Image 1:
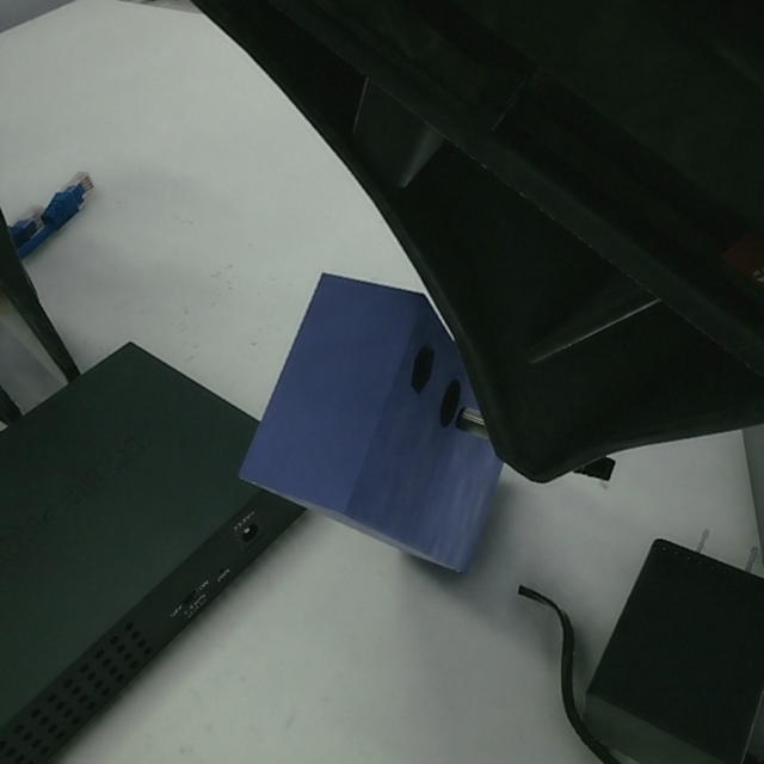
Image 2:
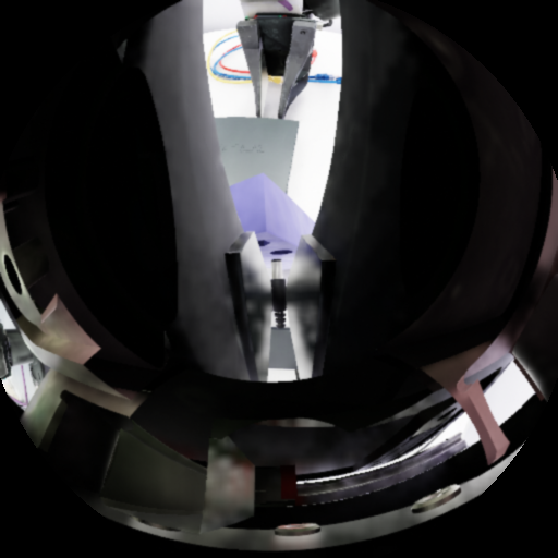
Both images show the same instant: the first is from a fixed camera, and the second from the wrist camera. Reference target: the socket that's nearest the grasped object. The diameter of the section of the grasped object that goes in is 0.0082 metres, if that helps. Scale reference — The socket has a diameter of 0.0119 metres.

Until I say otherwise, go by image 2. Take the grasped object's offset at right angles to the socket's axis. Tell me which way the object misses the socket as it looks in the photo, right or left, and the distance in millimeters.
Left, 2.9 millimeters
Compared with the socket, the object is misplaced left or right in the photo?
Left
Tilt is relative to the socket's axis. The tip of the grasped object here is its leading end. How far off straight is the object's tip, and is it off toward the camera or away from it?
6°, toward the camera
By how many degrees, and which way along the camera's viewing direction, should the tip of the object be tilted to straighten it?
6° away from the camera
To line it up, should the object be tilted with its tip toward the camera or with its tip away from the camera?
Tilt it 6° with its tip away from the camera.
